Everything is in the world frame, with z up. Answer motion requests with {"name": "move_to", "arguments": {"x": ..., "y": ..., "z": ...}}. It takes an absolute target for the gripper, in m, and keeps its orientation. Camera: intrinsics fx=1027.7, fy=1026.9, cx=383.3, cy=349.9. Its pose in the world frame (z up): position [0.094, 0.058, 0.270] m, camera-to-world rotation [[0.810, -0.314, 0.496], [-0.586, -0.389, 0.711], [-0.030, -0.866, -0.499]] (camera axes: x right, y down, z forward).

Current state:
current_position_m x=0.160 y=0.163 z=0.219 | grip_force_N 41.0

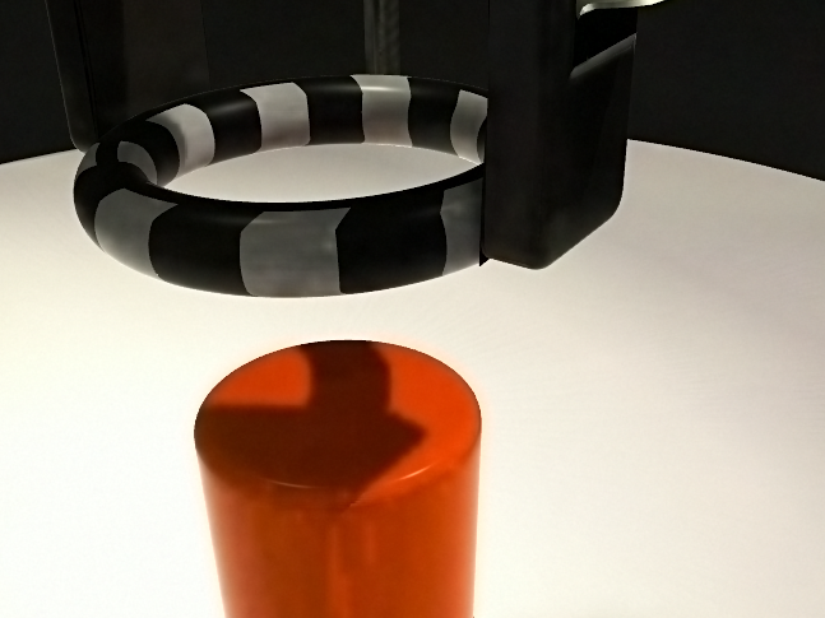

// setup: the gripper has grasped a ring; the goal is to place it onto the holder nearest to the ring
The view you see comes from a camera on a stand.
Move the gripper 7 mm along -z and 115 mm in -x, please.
{"name": "move_to", "arguments": {"x": 0.045, "y": 0.163, "z": 0.212}}
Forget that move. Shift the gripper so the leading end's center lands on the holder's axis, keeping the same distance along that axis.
{"name": "move_to", "arguments": {"x": 0.159, "y": 0.161, "z": 0.219}}
